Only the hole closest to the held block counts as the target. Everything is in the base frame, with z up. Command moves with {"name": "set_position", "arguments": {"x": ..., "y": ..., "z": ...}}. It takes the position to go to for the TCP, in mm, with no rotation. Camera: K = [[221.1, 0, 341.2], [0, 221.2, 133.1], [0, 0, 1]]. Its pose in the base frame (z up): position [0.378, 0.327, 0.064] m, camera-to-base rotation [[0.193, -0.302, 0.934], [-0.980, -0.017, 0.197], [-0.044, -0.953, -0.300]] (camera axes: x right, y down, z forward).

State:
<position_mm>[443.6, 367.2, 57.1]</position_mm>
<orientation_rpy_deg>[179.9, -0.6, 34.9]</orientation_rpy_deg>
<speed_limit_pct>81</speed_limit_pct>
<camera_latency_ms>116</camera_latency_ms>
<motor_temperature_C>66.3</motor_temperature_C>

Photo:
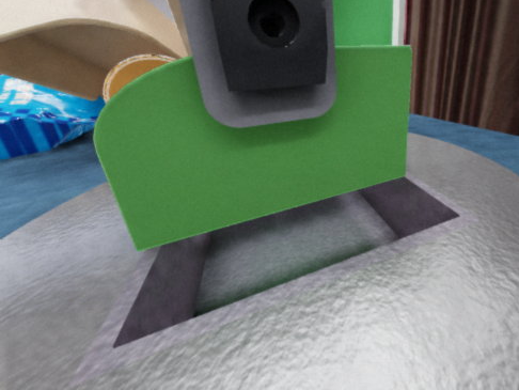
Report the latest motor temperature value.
66.3 C

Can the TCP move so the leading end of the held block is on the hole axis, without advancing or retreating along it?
{"name": "set_position", "arguments": {"x": 432.8, "y": 356.2, "z": 57.1}}

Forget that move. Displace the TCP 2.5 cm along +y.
{"name": "set_position", "arguments": {"x": 443.6, "y": 392.2, "z": 57.1}}
